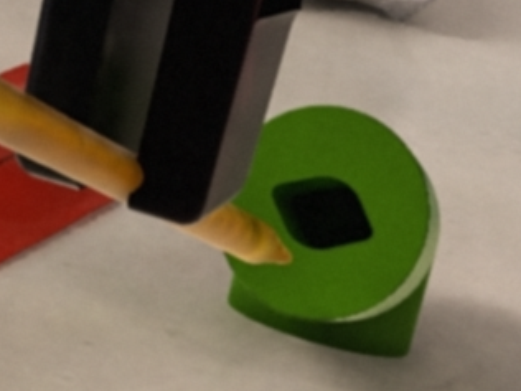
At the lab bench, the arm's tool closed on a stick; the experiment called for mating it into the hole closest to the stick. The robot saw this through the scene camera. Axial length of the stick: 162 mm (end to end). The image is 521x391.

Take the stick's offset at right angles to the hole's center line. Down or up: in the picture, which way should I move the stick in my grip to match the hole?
up
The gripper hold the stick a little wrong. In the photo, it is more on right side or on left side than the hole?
Left side
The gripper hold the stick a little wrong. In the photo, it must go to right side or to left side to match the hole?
Right side
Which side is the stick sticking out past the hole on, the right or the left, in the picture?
left
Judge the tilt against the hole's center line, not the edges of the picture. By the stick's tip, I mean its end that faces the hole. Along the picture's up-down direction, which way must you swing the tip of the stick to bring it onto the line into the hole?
Upward
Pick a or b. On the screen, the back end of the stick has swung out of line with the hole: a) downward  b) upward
b
